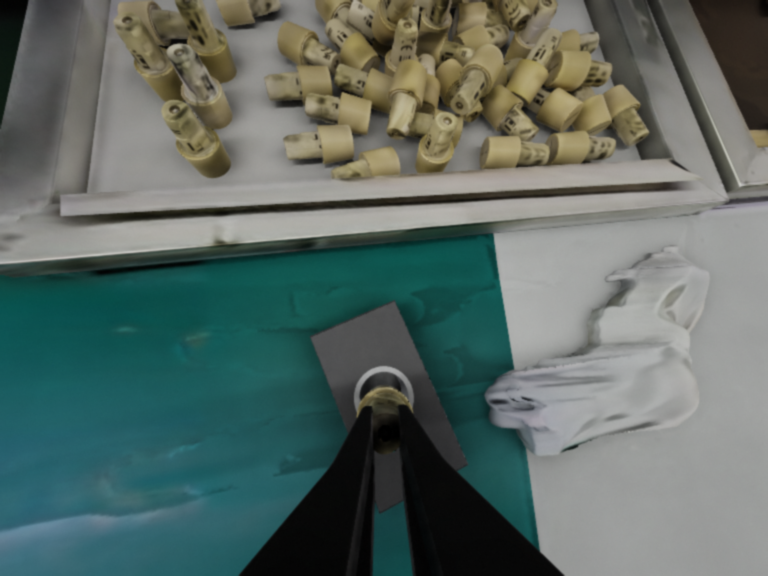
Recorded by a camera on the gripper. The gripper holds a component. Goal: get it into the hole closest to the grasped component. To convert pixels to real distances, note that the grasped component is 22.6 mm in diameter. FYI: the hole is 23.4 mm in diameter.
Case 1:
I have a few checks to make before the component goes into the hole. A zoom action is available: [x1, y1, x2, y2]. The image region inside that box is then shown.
[320, 350, 450, 480]
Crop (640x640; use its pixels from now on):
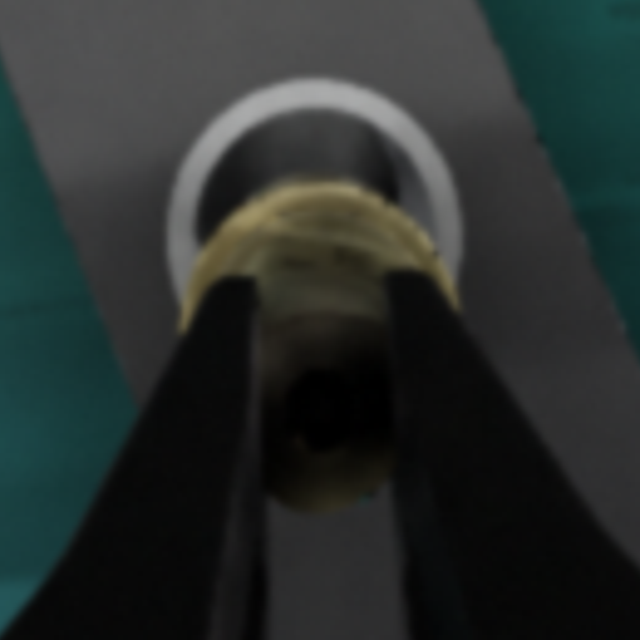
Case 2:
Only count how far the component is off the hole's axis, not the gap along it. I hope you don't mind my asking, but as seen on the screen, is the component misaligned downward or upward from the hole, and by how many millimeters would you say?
Downward, 4.0 mm
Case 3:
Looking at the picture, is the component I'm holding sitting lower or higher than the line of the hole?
lower
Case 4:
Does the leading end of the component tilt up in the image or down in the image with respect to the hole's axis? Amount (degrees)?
0 degrees
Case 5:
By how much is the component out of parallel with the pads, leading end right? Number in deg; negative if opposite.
0
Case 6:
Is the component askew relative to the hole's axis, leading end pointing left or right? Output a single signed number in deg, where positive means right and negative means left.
5
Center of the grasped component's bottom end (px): (318, 283)
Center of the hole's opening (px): (315, 234)
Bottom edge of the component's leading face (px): (318, 401)
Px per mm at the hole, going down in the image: 11.2
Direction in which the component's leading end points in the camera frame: [-0.01, 0.20, 0.98]
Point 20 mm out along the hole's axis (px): (339, 275)
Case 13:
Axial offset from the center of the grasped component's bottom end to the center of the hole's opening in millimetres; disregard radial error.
Hard to tell from nearly end-on: probably 0 to 8 mm. A look from the side would help.
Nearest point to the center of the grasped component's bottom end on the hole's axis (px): (318, 238)
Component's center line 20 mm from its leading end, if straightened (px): (343, 334)
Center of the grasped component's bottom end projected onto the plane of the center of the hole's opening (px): (316, 279)
